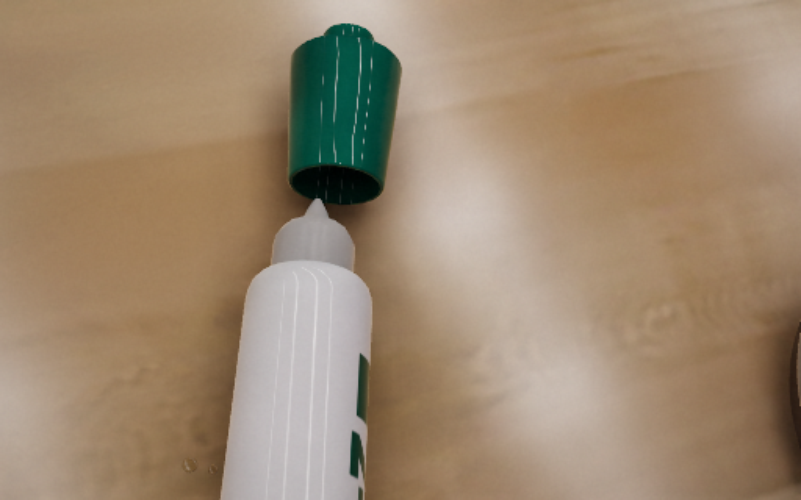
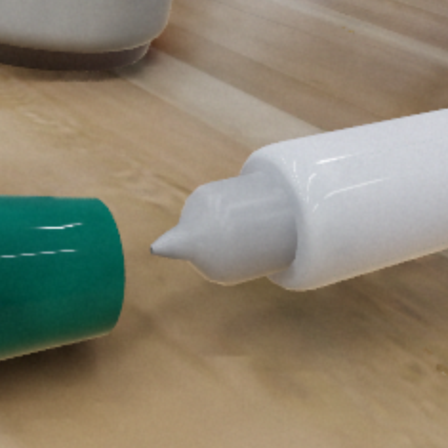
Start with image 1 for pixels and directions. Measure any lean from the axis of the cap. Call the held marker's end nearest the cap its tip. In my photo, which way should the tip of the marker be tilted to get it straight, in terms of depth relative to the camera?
Toward the camera
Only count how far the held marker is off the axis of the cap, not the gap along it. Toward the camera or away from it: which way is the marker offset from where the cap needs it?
Toward
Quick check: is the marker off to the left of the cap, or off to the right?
It's off to the left.
